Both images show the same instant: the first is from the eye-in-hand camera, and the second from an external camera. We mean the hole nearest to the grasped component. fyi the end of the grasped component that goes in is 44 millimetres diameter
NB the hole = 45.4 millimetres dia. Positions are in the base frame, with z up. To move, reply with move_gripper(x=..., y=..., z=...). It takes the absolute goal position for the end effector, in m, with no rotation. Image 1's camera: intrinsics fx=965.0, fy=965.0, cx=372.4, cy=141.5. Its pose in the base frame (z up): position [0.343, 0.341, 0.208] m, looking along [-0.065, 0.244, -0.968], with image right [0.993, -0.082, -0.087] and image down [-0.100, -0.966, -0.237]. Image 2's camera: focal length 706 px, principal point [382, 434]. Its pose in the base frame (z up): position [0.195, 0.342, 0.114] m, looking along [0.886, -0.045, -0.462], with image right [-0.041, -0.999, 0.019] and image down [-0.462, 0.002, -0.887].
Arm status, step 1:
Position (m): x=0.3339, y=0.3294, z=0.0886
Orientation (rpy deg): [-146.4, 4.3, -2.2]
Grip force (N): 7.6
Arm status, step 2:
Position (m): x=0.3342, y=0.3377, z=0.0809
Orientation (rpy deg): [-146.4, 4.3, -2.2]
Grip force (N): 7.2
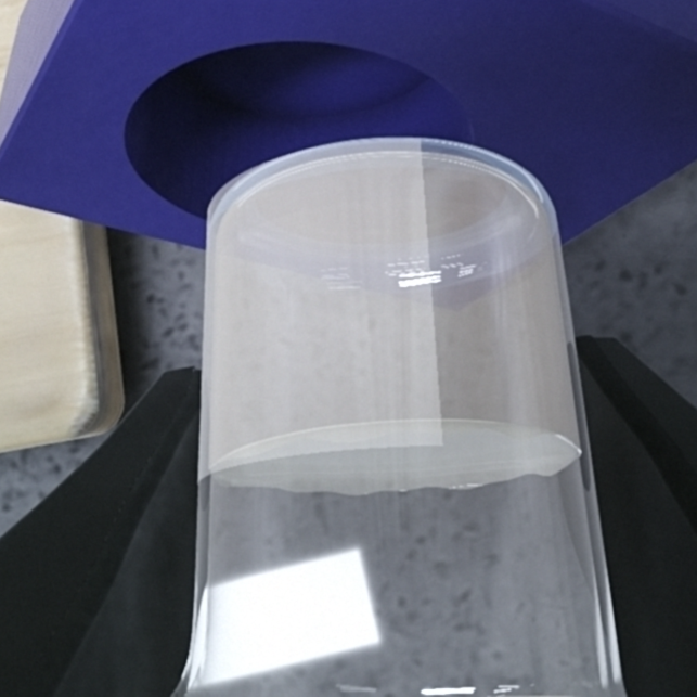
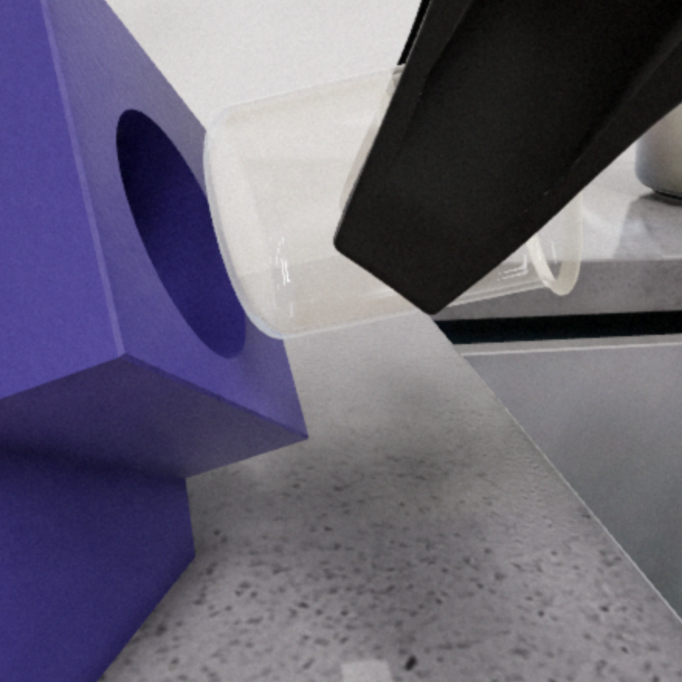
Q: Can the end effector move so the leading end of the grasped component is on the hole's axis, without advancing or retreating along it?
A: move_gripper(x=0.3241, y=0.3390, z=0.0838)

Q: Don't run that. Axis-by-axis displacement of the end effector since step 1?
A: x=0.0003, y=0.0083, z=-0.0077

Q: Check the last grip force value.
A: 7.2 N

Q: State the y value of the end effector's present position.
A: 0.3377 m
